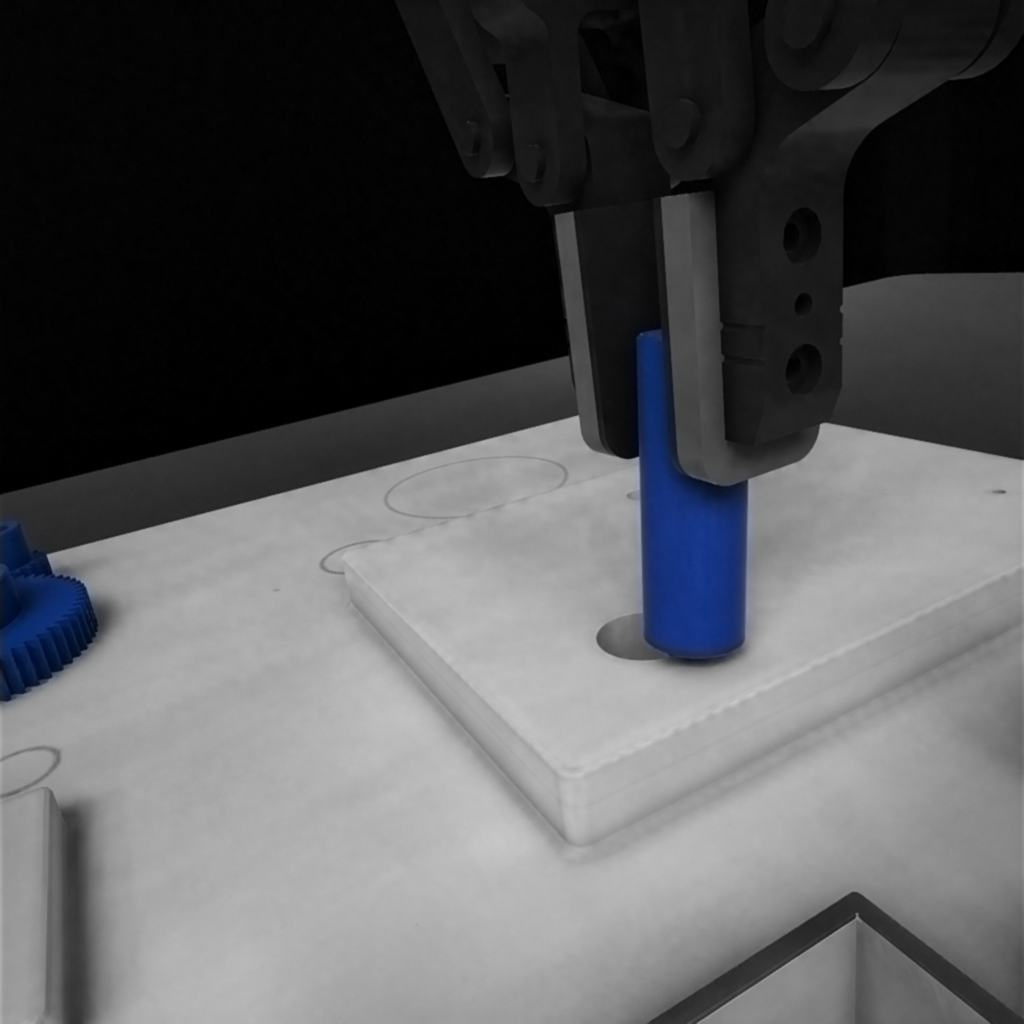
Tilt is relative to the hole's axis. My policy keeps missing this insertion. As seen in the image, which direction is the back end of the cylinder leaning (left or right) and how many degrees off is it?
Right, 3 degrees
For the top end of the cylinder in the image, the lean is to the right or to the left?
right
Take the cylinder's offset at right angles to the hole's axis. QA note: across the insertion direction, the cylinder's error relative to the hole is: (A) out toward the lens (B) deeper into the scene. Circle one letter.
A
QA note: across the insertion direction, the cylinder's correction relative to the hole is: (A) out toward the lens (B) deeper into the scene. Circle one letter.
B
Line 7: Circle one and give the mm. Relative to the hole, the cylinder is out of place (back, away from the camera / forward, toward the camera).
Forward, toward the camera, 6.8 mm
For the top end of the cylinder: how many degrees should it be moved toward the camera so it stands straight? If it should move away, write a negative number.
+3°
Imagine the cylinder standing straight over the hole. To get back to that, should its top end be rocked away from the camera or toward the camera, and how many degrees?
Toward the camera, 3 degrees.
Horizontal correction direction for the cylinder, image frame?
left
